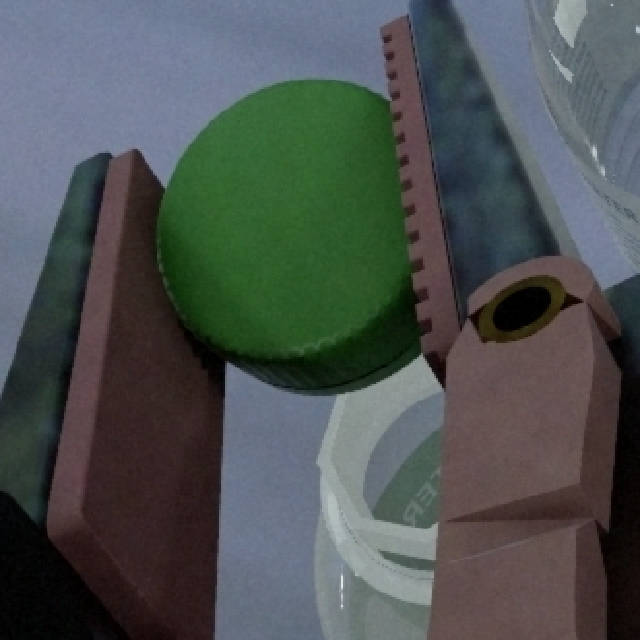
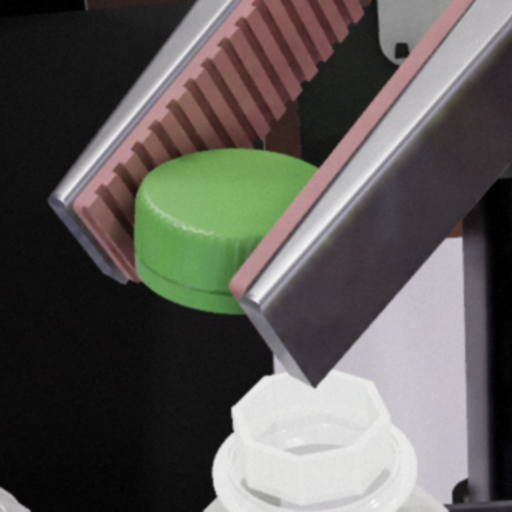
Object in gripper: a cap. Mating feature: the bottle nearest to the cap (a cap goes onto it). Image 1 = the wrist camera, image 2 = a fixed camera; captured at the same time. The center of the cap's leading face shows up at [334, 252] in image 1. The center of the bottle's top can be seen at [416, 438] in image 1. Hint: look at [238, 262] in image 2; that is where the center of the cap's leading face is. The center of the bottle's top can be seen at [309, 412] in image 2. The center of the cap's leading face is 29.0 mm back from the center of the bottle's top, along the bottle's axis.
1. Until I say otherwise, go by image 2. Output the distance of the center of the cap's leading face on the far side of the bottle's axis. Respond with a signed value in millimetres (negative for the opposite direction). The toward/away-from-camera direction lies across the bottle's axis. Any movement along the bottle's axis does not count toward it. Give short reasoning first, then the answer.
Image 2: bottom at [238, 262], bottle at [309, 412]
Image 1: bottom at [334, 252], bottle at [416, 438]
Let g be the gap along the axis, d the offset away from image 2's camera, and s the offset to the right in image 2
s ≈ -8.5 mm
In image 2 it looks 21.6 mm out along the axis: 0.8 g + 0.6 d + 0.01 s = 21.6
In image 1 it looks 18.8 mm out along the axis: 0.47 g - 0.81 d - 0.34 s = 18.8
Solving: g = 29.2 mm, d = -2.7 mm
Answer: -2.7
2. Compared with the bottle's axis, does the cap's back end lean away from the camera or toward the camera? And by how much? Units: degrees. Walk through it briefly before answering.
Bottom at [238, 262]
10 mm back along its center line: [239, 199]
If it were straight, that would be at [231, 201]
The difference has a component of 1.9 px away from the camera
At about 3.57 px/mm, that's 1.9 / 3.57 = 0.5 mm
Its back end leans asin(0.5 / 10) = 3° that way, so its bottom points toward the camera
Answer: 3° away
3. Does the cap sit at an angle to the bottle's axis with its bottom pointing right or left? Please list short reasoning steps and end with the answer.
Bottom at [238, 262]
10 mm back along its center line: [239, 199]
If it were straight, that would be at [231, 201]
The difference has a component of 8.1 px right
At about 7.24 px/mm, that's 8.1 / 7.24 = 1.1 mm
Its back end leans asin(1.1 / 10) = 6° that way, so its bottom points left
Answer: Left
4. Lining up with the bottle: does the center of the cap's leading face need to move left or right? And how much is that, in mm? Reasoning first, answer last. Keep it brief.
Bottom at [238, 262], bottle at [309, 412]
Gap along the axis ≈ 29.0 mm
Pushed straight on, it lands at [254, 427]
Its miss has a component of 56.6 px left
Scale that way ≈ 6.69 px/mm
Offset = 56.6 / 6.69 = 8.5 mm
Answer: 8.5 mm right
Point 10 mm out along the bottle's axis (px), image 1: [385, 406]
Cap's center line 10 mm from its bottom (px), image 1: [294, 218]
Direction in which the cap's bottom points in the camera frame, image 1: [0.34, 0.36, 0.87]
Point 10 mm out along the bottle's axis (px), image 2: [305, 357]
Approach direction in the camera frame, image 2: [0.11, 0.87, 0.49]
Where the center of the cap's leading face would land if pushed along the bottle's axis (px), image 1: [428, 364]
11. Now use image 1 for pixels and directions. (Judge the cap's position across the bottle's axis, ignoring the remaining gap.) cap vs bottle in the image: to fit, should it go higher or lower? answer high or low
low
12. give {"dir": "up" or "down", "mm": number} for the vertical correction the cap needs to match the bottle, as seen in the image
{"dir": "down", "mm": 8.7}
